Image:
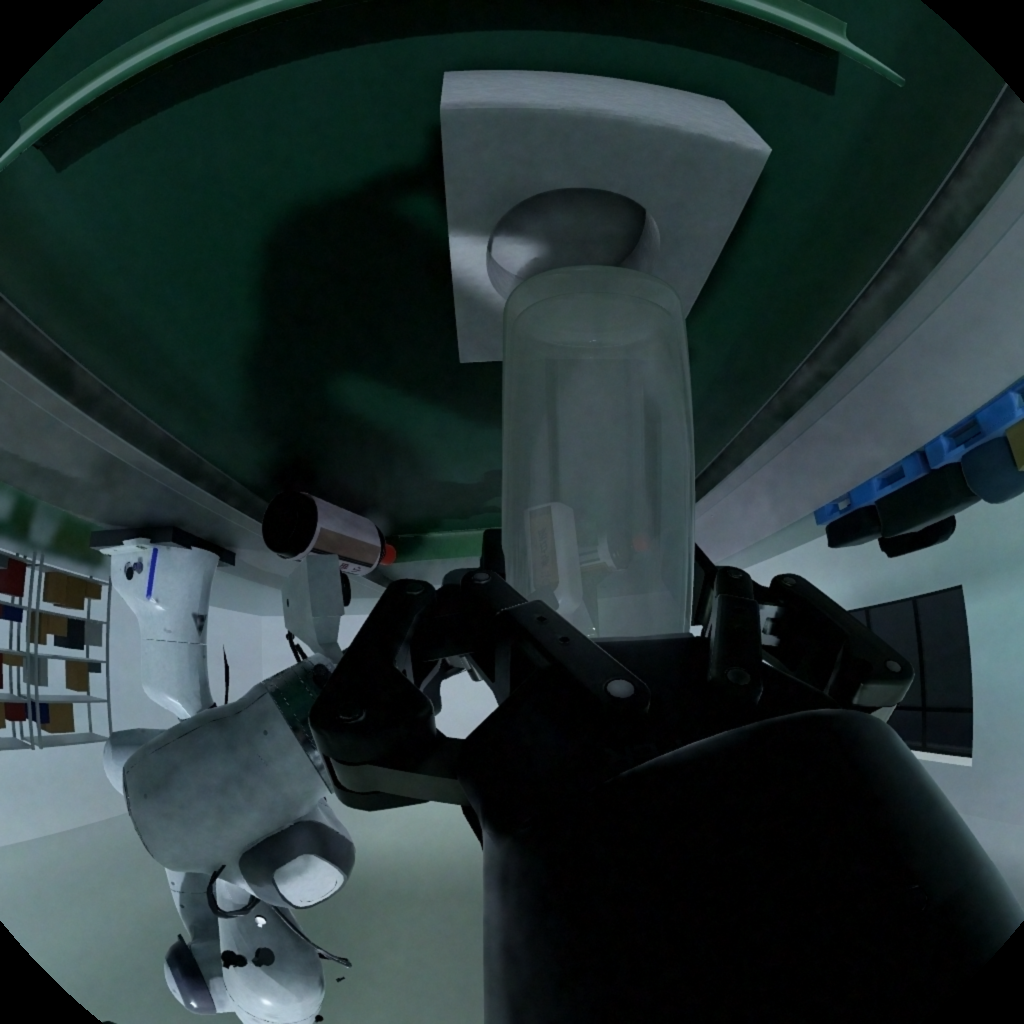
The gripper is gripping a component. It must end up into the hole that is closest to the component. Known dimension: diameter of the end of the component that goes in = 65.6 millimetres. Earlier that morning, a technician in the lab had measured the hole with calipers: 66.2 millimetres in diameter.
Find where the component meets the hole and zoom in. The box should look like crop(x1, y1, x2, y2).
crop(340, 100, 950, 710)
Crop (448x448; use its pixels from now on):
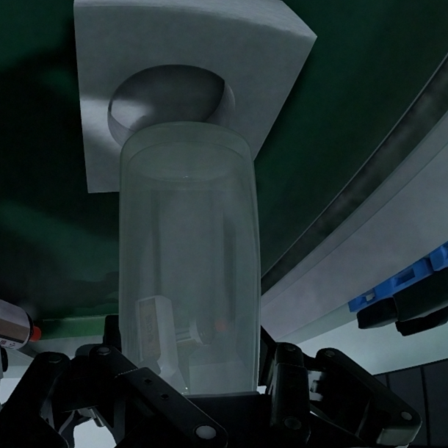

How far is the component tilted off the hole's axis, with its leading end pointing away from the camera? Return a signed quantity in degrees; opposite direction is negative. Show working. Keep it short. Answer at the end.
If it were straight, the component would be seen about 48° from end-on
It's seen about 64° from end-on
Its tail end leans 64 - 48 = 16° further from the camera, so its leading end points nearer to the camera
Answer: -16

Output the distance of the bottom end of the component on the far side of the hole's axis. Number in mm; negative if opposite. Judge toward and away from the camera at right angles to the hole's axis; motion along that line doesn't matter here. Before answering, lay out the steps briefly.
Leading end at [185, 150], hole at [171, 116]
Gap along the axis ≈ 18.2 mm
Pushed straight in, it lands at [179, 127]
Its miss has a component of 11.8 px further from the camera
Scale that way ≈ 1.34 px/mm
Offset = 11.8 / 1.34 = 8.8 mm
Answer: 8.8

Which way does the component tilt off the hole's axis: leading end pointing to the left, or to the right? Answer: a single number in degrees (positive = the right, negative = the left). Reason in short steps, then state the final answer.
Leading end at [185, 150]
50 mm back along its center line: [188, 247]
If it were straight, that would be at [204, 236]
The difference has a component of 17.7 px to the left
At about 2.19 px/mm, that's 17.7 / 2.19 = 8.1 mm
Its tail end leans asin(8.1 / 50) = 9° that way, so its leading end points to the right
Answer: 9
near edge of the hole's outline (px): [157, 65]
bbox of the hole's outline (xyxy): [107, 64, 235, 157]
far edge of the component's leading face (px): [192, 173]
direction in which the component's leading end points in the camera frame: [0.00, -1.00, -0.01]
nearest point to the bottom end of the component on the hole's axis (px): [177, 140]
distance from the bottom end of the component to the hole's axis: 9.1 mm
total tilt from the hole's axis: 18 degrees
